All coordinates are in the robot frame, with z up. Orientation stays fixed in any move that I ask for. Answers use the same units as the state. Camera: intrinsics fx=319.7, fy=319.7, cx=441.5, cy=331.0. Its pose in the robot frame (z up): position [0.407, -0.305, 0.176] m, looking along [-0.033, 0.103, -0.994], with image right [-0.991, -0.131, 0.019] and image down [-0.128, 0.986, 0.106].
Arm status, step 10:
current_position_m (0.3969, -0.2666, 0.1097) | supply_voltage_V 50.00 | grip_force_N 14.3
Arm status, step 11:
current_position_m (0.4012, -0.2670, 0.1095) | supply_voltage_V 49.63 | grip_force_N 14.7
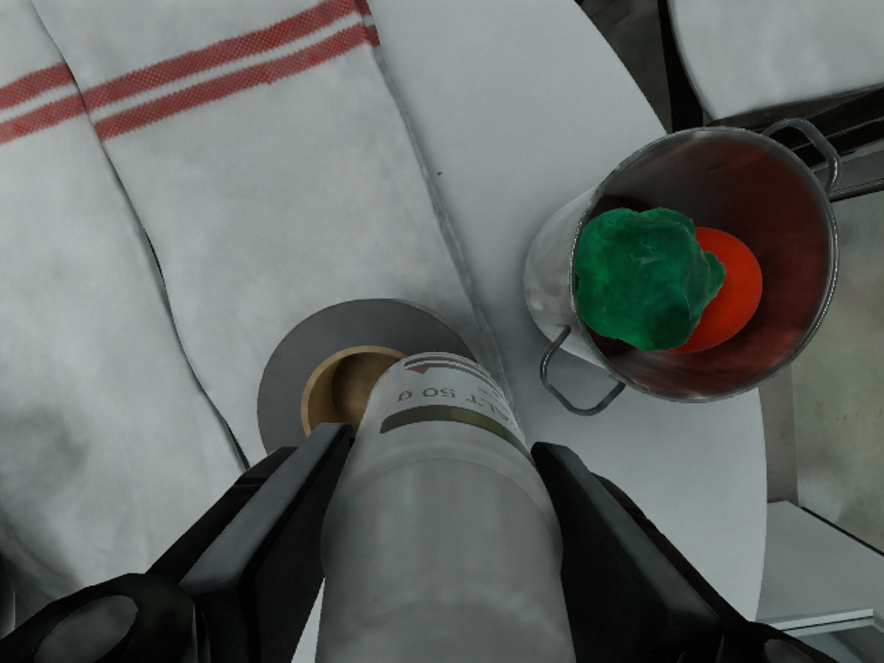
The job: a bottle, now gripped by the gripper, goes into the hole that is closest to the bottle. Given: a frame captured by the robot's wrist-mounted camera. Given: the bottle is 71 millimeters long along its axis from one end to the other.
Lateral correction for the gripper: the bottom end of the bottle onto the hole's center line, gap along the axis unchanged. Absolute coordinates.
(0.4249, -0.2574, 0.1095)
